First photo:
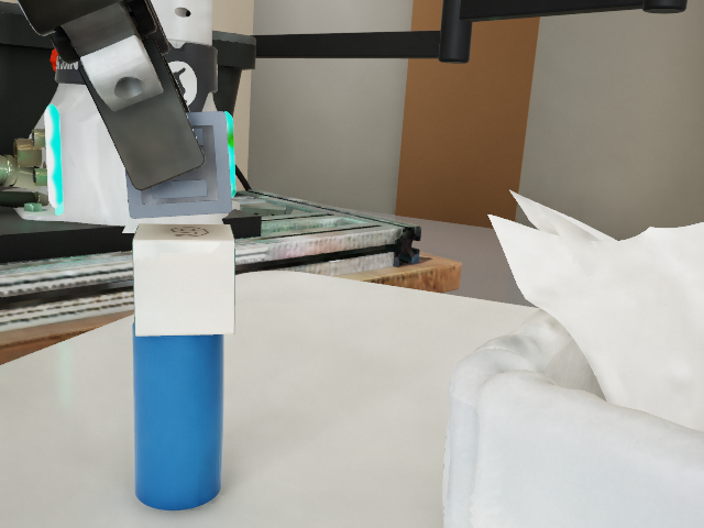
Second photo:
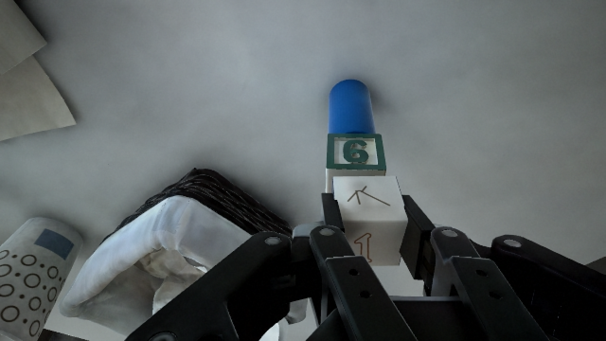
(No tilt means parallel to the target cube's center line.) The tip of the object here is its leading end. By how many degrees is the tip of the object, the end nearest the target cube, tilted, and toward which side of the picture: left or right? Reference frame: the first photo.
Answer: 5° to the right
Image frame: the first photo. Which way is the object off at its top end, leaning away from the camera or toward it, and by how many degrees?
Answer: Away from the camera, 4°
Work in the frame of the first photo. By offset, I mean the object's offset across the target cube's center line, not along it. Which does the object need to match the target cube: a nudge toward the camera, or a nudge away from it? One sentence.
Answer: It needs a nudge toward the camera.
